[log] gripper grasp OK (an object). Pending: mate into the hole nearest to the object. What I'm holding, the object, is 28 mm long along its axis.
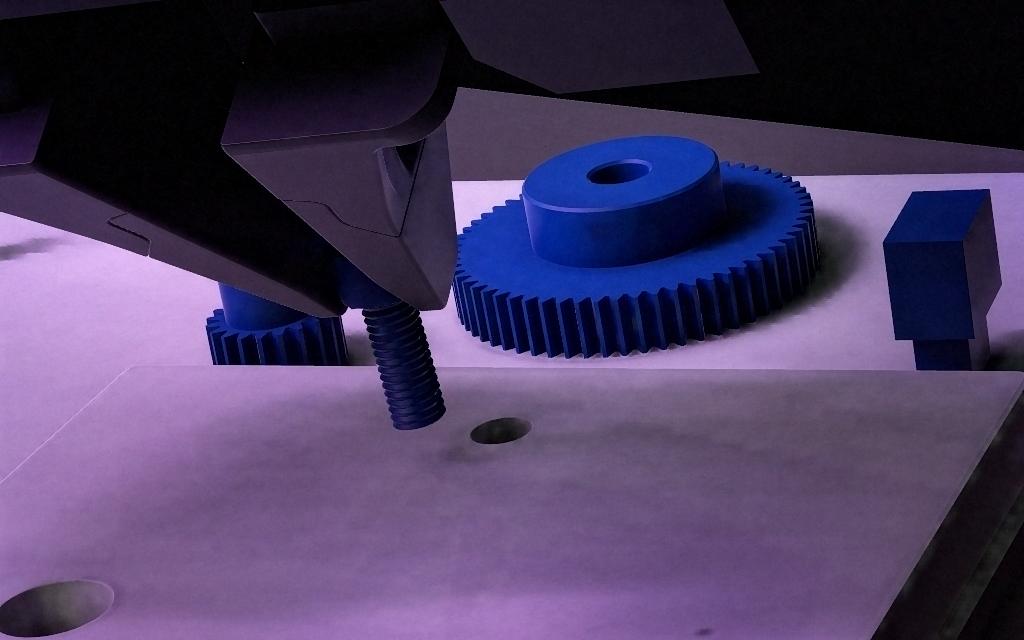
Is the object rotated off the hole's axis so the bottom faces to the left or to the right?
right
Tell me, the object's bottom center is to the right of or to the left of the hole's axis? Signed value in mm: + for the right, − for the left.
-11.4
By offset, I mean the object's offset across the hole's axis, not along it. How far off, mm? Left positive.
11.4 mm
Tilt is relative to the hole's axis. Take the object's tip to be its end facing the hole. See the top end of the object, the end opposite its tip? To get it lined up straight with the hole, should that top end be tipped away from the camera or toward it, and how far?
Toward the camera, 2 degrees.
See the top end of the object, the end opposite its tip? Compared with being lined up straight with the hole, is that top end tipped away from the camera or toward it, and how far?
Away from the camera, 2 degrees.
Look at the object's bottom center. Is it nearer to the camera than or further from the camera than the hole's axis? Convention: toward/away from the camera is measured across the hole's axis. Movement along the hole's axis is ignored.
nearer
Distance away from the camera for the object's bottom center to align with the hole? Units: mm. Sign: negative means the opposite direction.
3.4
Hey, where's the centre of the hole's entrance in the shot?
(501, 430)
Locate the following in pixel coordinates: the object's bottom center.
(419, 418)
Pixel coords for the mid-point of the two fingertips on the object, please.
(383, 294)
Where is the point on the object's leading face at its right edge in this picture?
(447, 411)
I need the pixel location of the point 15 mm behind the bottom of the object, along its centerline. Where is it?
(394, 324)
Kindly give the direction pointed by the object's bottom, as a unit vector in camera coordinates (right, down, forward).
[0.23, 0.91, 0.34]
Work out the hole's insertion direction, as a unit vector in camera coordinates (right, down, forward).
[0.16, 0.91, 0.37]
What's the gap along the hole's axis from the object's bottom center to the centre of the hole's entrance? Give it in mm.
5.7 mm
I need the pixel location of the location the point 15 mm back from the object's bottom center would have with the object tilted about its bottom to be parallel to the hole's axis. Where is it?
(401, 324)
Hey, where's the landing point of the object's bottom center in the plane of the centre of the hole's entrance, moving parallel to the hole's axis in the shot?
(426, 453)
